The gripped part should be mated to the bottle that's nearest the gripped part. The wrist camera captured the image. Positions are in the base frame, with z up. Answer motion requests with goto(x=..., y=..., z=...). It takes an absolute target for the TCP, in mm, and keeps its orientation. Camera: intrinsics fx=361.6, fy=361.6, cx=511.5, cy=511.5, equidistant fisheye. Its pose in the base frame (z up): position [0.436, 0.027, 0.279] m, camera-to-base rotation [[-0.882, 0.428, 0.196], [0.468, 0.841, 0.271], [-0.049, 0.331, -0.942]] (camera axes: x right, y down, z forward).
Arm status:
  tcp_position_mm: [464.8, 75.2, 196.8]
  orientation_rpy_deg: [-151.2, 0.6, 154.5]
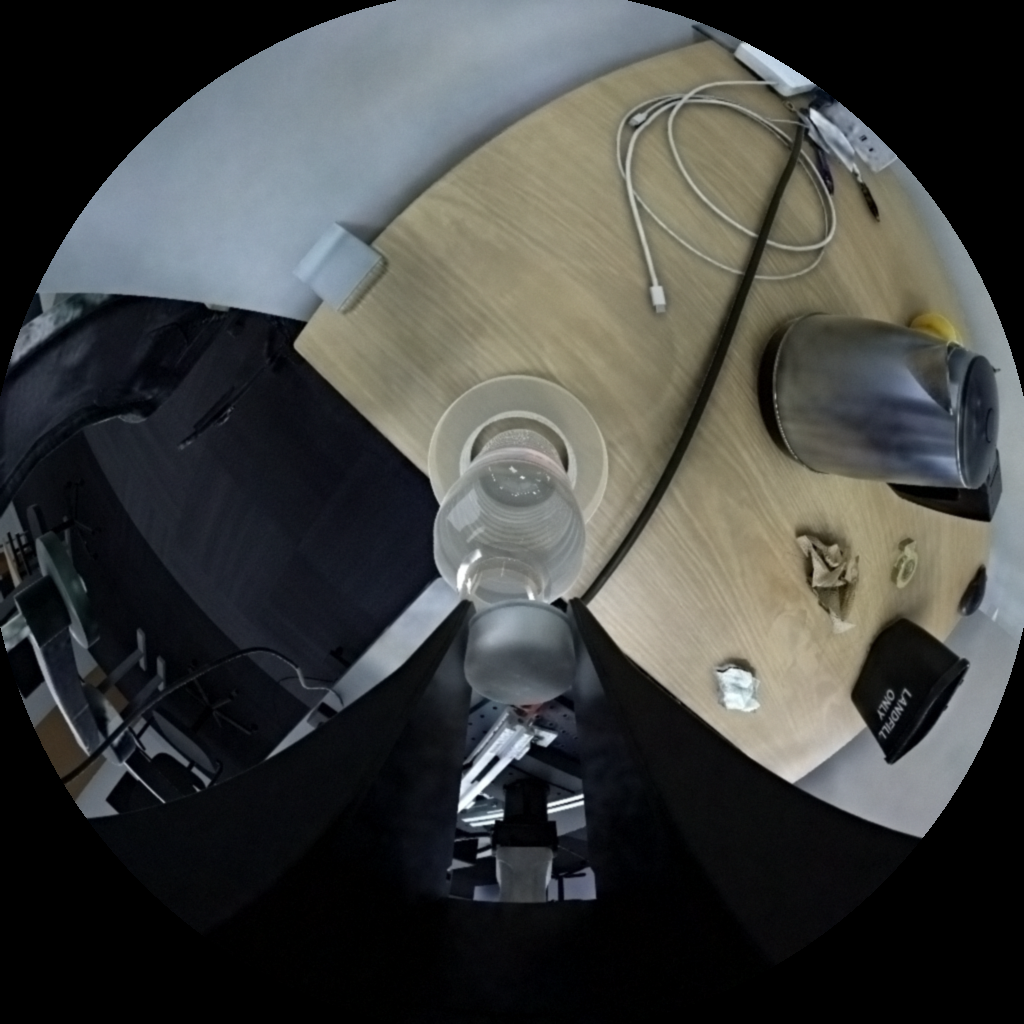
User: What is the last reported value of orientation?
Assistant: [-151.2, 0.6, 154.5]
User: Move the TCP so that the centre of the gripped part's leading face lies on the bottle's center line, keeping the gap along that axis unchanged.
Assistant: goto(x=470.2, y=72.1, z=196.8)
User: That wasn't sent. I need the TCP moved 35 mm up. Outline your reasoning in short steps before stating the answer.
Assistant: Now at [464.8, 75.2, 196.8]
Move by [0.0, 0.0, 35.0]
x: 464.8 + 0.0 = 464.8
y: 75.2 + 0.0 = 75.2
z: 196.8 + 35.0 = 231.8
=> goto(x=464.8, y=75.2, z=231.8)
